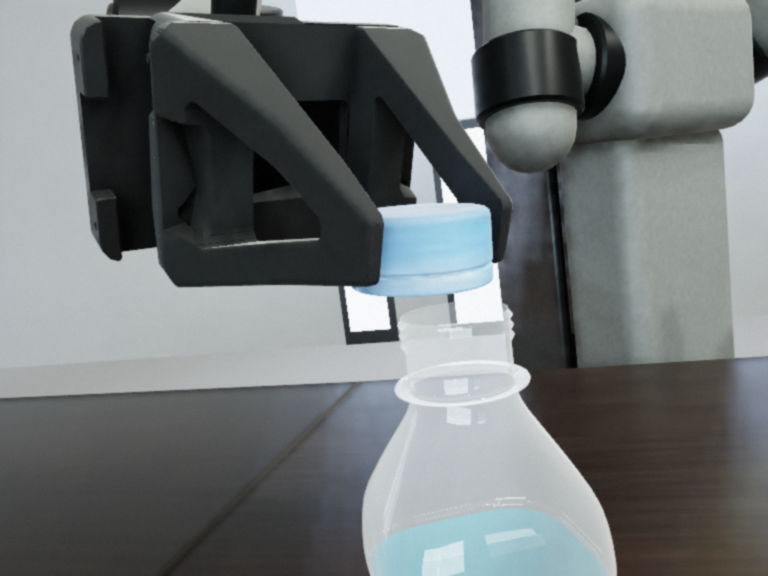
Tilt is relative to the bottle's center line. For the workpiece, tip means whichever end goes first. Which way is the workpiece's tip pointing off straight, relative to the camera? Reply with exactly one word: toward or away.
away
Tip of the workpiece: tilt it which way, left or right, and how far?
3.7° to the right
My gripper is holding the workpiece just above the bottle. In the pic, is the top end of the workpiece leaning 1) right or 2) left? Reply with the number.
1
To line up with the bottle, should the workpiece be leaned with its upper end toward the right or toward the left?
Its upper end should be leaned toward the left.
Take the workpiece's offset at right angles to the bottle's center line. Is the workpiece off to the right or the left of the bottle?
It's off to the left.
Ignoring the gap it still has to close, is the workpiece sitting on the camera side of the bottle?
Yes
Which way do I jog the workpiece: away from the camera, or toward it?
away
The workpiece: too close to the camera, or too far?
Too close
